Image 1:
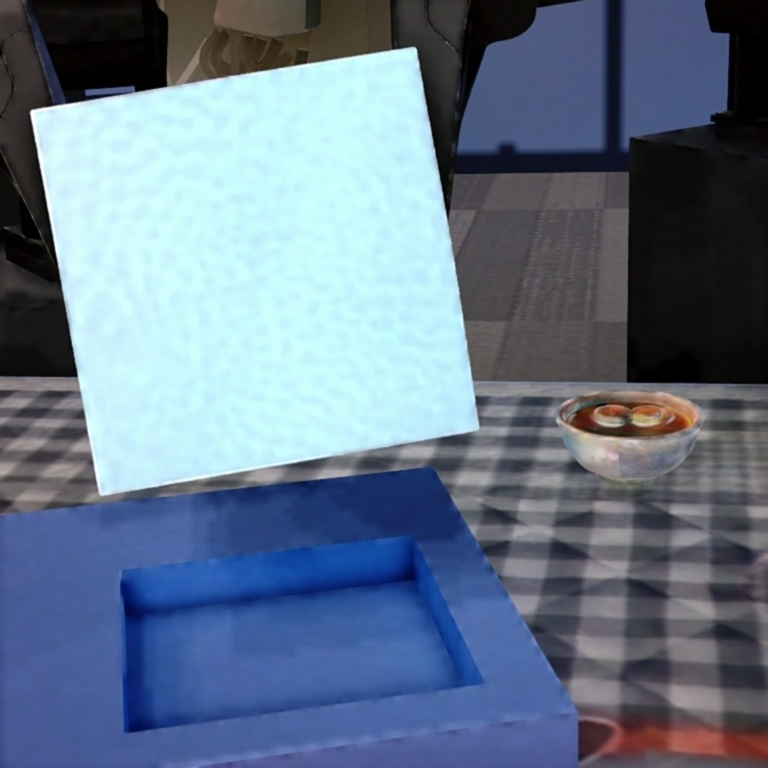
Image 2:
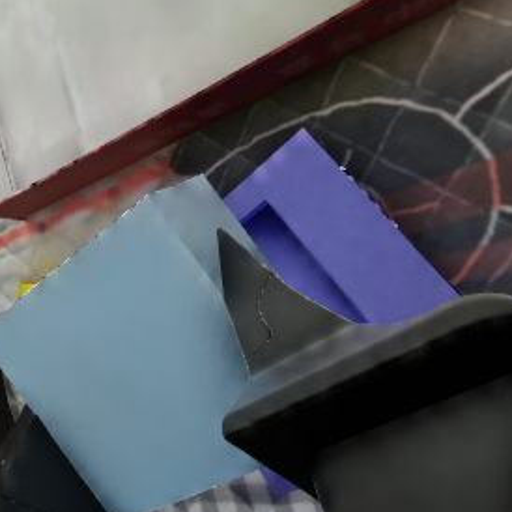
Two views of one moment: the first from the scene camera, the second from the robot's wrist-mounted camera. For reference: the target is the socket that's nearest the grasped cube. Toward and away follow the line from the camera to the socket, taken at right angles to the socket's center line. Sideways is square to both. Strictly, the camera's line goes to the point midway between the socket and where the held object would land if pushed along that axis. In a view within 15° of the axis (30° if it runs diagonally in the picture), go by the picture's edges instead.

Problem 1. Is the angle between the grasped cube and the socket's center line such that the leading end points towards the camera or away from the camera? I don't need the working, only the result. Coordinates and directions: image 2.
away

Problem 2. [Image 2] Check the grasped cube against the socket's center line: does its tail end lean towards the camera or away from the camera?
towards

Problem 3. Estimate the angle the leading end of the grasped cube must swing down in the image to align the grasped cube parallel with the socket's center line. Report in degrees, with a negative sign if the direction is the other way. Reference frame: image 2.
14

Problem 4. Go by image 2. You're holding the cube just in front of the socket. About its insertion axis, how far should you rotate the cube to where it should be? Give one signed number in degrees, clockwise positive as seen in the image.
-5°

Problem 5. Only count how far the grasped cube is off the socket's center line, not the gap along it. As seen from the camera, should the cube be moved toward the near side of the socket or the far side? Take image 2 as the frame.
near

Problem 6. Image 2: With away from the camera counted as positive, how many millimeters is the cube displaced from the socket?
4.5 mm
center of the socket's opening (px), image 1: [286, 621]
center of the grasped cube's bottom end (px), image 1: [291, 443]
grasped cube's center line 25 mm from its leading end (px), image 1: [266, 301]
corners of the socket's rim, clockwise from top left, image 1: [119, 570], [412, 535], [486, 683], [123, 733]
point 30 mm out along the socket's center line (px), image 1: [275, 478]
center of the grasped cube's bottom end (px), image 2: [186, 293]
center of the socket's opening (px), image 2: [254, 304]
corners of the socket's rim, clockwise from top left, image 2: [162, 285], [265, 198], [375, 329], [244, 404]
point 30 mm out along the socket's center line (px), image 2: [229, 319]
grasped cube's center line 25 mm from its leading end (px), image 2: [168, 321]
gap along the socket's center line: 42.7 mm
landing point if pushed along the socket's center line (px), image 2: [229, 278]
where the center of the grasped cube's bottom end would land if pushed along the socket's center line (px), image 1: [306, 659]
